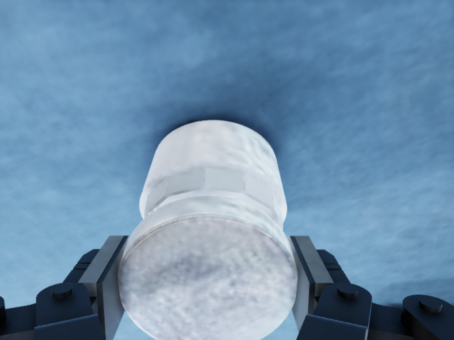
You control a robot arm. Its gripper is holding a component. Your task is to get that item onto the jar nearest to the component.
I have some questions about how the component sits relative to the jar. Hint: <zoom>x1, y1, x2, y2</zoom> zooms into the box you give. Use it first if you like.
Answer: <zoom>90, 80, 350, 340</zoom>
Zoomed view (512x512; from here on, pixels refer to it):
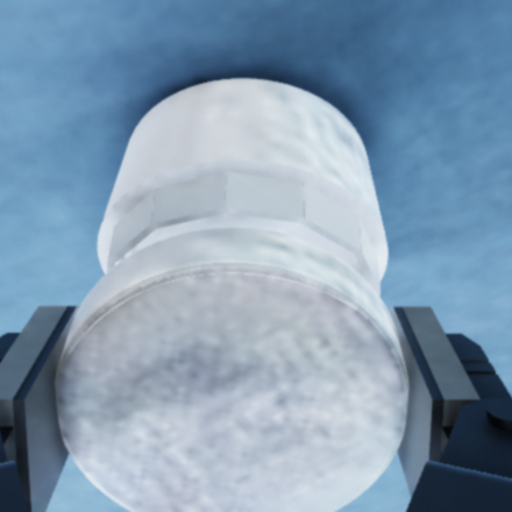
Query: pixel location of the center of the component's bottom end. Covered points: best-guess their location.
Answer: [234, 367]
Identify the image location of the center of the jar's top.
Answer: [241, 298]
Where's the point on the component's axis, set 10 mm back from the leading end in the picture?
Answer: [232, 408]
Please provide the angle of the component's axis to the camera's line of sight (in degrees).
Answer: 40°
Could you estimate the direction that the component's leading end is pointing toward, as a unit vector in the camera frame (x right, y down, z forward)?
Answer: [-0.01, -0.45, 0.89]
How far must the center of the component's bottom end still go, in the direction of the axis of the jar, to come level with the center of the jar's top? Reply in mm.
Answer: 14.3 mm
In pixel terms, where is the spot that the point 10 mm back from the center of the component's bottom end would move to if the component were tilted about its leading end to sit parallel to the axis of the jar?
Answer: [231, 422]
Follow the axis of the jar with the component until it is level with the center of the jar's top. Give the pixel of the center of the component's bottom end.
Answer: [237, 297]
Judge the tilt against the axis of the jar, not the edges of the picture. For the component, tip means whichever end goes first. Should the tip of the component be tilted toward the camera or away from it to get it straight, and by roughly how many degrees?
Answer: Toward the camera, 20°
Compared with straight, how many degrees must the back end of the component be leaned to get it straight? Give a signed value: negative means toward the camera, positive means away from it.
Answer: +20°
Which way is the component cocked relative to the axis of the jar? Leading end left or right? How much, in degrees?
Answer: Left, 1°
